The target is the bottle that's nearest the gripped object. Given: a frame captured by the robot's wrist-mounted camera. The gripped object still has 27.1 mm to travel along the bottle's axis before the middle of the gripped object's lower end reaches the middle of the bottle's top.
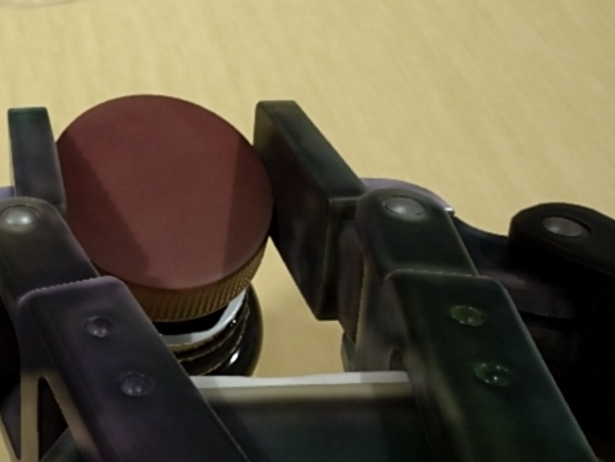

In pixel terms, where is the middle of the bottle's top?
[162, 263]
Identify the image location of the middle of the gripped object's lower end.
[151, 213]
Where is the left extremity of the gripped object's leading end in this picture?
[40, 194]
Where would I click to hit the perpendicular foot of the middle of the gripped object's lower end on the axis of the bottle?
[169, 191]
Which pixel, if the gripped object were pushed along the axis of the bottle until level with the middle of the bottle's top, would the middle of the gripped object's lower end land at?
[146, 285]
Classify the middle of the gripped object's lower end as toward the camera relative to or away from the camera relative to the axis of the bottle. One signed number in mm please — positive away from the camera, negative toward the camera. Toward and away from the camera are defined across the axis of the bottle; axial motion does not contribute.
-5
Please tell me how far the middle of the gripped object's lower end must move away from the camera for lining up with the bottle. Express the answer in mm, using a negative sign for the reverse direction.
5
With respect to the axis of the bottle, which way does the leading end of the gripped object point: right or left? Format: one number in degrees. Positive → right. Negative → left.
-5
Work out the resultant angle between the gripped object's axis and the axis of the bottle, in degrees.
5
